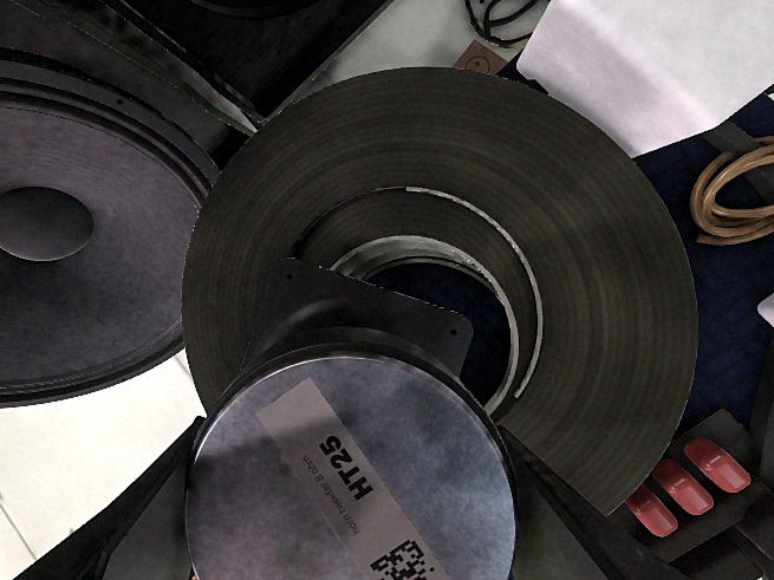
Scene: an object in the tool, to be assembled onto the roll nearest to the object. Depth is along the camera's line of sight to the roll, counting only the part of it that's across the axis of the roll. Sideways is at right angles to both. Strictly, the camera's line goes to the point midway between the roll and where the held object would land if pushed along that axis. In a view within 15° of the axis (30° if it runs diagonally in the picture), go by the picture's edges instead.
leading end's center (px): (343,381)
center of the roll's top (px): (398,317)
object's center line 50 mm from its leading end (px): (345,438)
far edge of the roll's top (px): (305,527)
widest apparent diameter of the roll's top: 525 px
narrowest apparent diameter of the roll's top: 493 px
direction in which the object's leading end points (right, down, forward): [0.05, -0.01, 1.00]
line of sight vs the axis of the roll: 12 degrees
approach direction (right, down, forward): [0.25, -0.01, 0.97]
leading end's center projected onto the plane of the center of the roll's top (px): (349,371)

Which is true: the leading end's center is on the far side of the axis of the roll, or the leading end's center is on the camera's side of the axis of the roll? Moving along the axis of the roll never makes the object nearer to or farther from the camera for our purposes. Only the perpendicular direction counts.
far side

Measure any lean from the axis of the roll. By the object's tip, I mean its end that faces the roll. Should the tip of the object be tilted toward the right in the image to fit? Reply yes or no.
yes

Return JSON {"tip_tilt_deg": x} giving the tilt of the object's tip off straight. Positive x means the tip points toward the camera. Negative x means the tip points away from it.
{"tip_tilt_deg": -5}
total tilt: 12 degrees
